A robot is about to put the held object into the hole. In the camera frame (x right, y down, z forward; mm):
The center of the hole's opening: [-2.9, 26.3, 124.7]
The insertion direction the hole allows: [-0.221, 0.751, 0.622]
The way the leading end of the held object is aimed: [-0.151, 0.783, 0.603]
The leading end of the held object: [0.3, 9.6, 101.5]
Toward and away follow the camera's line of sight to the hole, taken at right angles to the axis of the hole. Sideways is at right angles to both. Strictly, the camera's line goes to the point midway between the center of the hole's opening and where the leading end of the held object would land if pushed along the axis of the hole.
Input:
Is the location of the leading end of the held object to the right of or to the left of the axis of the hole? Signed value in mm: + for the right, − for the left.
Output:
-1

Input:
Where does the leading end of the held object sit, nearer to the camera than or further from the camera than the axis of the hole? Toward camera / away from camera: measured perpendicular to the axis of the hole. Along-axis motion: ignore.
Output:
nearer

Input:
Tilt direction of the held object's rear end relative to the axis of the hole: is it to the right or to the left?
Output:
left

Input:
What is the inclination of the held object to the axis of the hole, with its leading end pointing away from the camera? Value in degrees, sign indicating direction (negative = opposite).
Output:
-1
